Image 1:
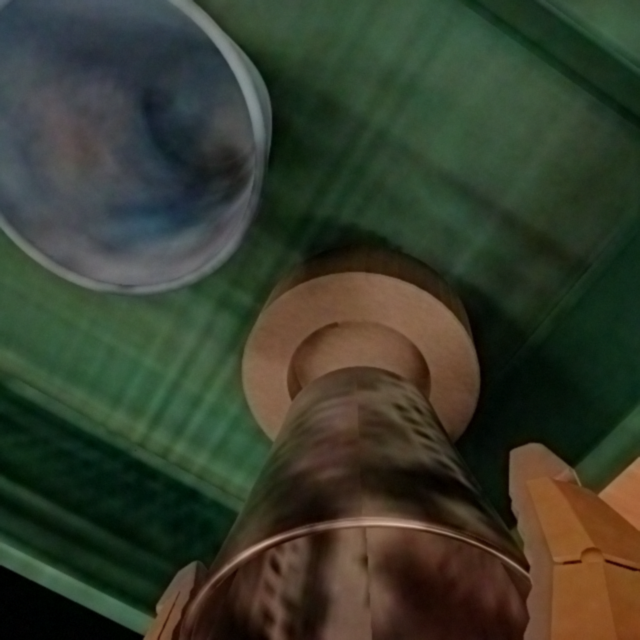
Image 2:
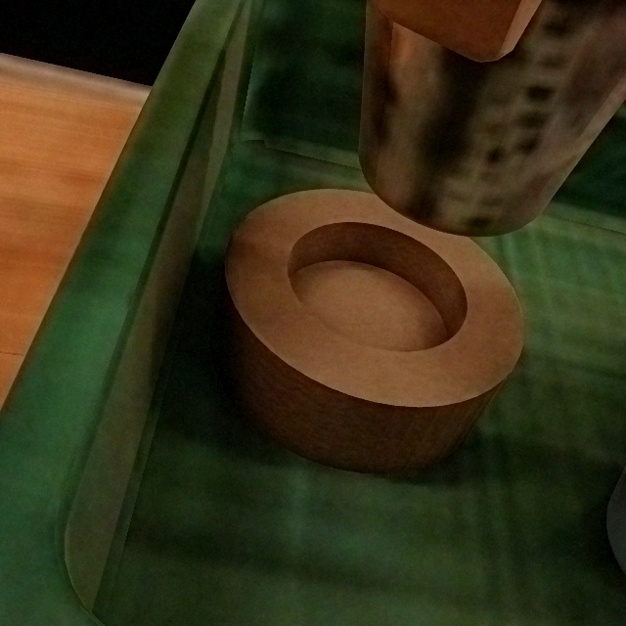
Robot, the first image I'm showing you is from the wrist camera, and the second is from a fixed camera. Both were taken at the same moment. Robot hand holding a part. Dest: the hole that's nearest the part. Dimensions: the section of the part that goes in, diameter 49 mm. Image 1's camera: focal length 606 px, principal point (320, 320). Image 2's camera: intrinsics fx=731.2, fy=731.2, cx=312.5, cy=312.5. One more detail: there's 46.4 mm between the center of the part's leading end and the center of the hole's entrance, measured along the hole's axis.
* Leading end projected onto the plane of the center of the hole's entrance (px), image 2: (390, 314)
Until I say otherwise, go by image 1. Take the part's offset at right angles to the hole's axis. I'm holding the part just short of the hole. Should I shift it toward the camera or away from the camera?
I should shift it away from the camera.
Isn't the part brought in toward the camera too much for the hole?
Yes
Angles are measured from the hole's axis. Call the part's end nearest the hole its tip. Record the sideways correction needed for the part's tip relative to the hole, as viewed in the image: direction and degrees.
Right, 5°
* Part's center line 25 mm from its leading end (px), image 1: (362, 483)
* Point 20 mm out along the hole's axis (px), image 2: (399, 228)
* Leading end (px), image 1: (360, 428)
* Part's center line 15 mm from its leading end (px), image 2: (469, 123)
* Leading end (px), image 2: (450, 177)
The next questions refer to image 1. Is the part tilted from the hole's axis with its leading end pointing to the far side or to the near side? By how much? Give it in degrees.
Far side, 1°
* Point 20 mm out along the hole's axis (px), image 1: (354, 414)
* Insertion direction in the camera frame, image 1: [0.12, -0.42, 0.90]
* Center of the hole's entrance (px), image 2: (378, 281)
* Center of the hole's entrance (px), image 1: (357, 384)
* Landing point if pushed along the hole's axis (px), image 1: (368, 355)
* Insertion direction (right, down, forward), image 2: [-0.23, 0.70, 0.68]
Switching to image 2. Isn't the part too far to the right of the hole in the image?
Yes
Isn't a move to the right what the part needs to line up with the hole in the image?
No
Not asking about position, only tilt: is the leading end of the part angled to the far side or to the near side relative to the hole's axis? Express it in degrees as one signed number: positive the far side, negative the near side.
4
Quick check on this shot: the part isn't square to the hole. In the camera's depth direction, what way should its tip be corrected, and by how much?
Toward the camera, 4°
